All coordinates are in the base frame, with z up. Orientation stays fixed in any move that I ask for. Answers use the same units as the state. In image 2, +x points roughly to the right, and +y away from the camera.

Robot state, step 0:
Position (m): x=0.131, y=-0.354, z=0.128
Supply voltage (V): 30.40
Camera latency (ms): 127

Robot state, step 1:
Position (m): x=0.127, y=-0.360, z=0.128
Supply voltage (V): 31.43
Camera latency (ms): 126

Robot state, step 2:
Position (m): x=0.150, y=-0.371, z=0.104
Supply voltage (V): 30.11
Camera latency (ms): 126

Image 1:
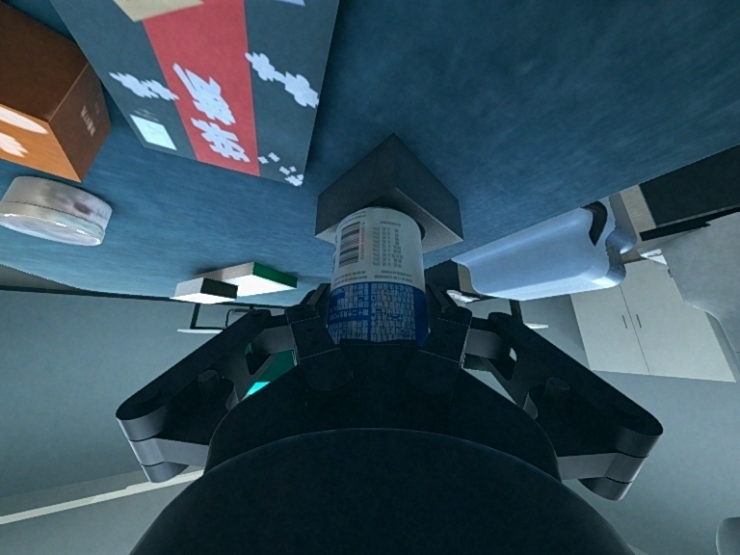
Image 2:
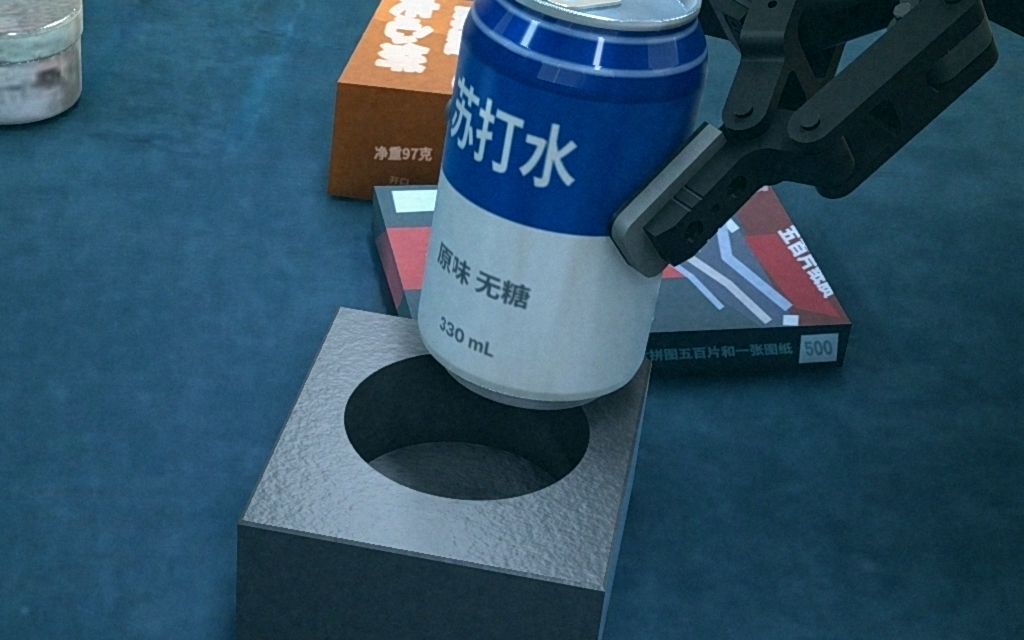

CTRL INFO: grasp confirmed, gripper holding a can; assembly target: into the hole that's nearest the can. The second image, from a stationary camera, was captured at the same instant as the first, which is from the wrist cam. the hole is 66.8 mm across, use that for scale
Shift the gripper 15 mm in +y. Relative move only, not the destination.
x=0.000, y=0.015, z=0.000

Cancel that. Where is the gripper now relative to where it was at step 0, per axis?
x=0.019, y=-0.017, z=-0.024

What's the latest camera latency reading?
126 ms
